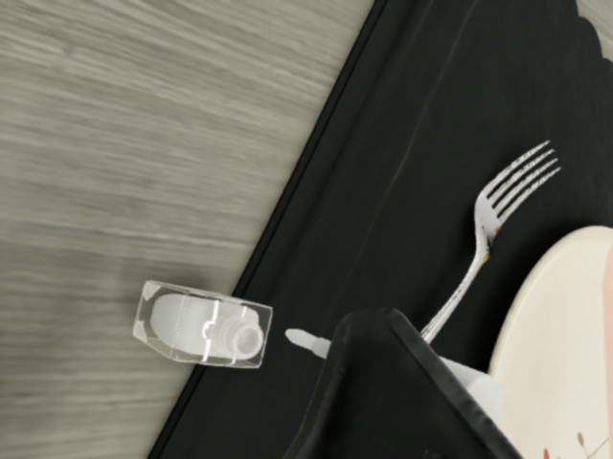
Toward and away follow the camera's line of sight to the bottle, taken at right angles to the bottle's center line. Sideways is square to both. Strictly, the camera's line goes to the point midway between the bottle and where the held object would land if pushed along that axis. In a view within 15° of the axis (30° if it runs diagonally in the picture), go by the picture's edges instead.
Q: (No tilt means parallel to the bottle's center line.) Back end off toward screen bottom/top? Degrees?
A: Toward screen bottom, 3°
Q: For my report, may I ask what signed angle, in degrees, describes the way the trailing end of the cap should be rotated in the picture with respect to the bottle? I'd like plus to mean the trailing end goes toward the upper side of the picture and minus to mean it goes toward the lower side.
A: +3°
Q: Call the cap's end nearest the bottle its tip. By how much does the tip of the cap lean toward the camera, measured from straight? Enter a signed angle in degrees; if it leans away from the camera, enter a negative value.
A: 3°
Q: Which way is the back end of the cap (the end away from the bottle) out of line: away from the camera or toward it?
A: Away from the camera
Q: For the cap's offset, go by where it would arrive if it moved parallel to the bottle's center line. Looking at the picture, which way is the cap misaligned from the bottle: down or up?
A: Up
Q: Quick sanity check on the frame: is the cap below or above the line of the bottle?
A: Above
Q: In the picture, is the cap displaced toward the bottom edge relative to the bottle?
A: No
